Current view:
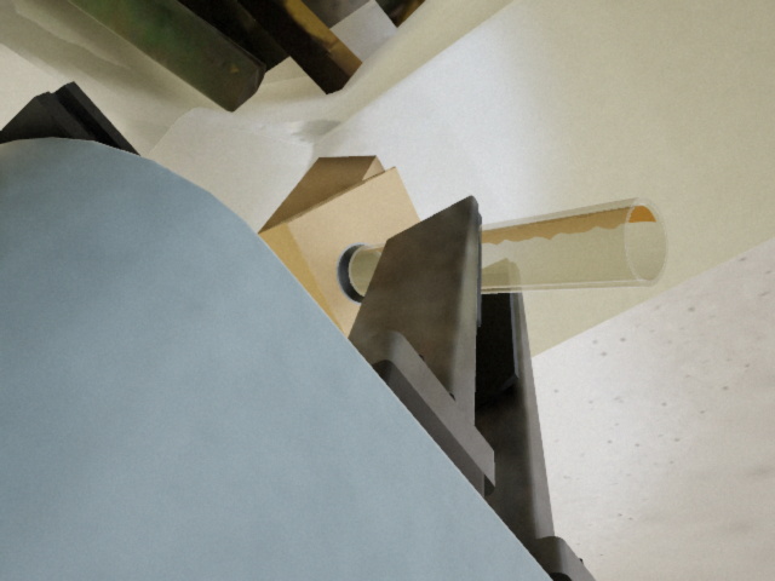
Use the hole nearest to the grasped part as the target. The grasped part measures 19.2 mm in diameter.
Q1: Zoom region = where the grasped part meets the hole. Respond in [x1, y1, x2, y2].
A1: [280, 150, 510, 380]
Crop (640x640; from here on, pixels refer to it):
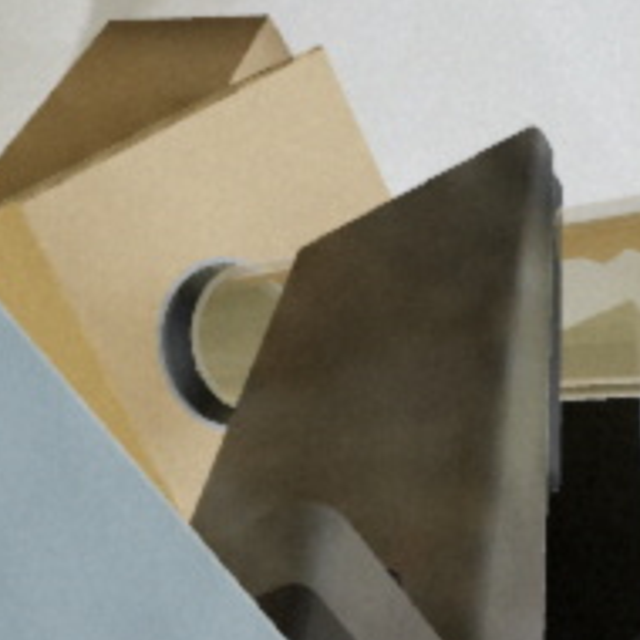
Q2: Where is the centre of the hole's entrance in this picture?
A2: [232, 344]
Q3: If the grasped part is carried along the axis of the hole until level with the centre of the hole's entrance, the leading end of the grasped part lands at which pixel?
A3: [211, 346]
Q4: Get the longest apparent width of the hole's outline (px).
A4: 165
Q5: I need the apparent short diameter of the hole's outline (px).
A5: 134
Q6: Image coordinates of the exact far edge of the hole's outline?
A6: [296, 331]
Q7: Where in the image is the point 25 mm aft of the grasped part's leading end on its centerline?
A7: [379, 324]
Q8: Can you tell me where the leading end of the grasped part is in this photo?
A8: [252, 337]
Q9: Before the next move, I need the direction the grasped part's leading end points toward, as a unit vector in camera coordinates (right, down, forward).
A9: [-0.61, 0.04, 0.79]
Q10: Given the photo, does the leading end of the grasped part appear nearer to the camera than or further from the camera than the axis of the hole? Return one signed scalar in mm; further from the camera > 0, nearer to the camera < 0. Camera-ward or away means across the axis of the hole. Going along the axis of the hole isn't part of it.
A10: -3.5
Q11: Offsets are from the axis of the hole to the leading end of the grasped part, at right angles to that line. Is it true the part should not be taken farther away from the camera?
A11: No
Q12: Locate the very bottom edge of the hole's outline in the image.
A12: [250, 425]
